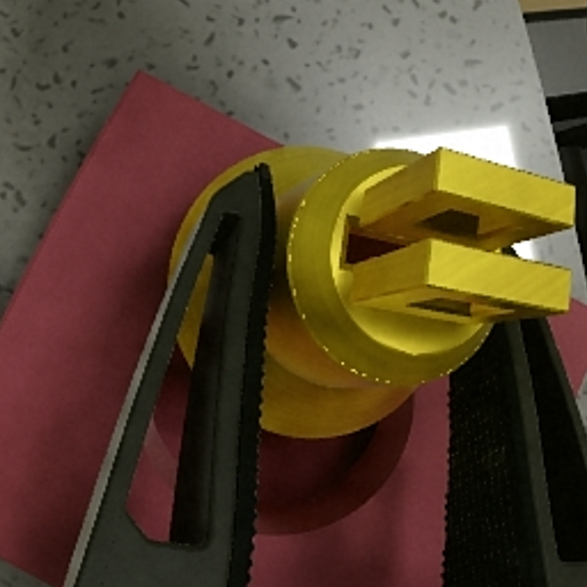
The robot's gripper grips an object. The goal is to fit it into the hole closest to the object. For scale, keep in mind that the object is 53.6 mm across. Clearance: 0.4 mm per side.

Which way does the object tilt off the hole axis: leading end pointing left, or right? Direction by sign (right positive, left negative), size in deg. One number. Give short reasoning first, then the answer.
Leading end at (316, 289)
50 mm back along its center line: (457, 247)
If it were straight, that would be at (379, 276)
The difference has a component of 81.0 px right
At about 8.44 px/mm, that's 81.0 / 8.44 = 9.6 mm
Its back end leans asin(9.6 / 50) = 11° that way, so its leading end points left
Answer: -11

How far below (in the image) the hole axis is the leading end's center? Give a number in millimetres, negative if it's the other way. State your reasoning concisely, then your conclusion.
Leading end at (316, 289), hole at (277, 401)
Gap along the axis ≈ 9.5 mm
Pushed straight in, it lands at (309, 291)
Its miss has a component of 111.2 px toward the top of the picture
Scale that way ≈ 5.16 px/mm
Offset = 111.2 / 5.16 = 21.6 mm
Answer: -21.6

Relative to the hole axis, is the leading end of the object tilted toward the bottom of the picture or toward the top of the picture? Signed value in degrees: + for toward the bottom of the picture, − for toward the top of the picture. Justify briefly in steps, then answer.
Leading end at (316, 289)
50 mm back along its center line: (457, 247)
If it were straight, that would be at (379, 276)
The difference has a component of 30.2 px toward the top of the picture
At about 8.77 px/mm, that's 30.2 / 8.77 = 3.4 mm
Its back end leans asin(3.4 / 50) = 4° that way, so its leading end points toward the bottom of the picture
Answer: 4

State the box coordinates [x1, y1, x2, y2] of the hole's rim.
[136, 262, 413, 534]

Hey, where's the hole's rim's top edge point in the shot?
(277, 261)

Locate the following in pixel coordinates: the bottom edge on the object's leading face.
(319, 438)

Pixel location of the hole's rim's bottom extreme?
(278, 535)

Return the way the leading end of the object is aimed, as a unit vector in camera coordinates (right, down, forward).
[-0.40, 0.23, 0.89]

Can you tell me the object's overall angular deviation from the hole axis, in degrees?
12°
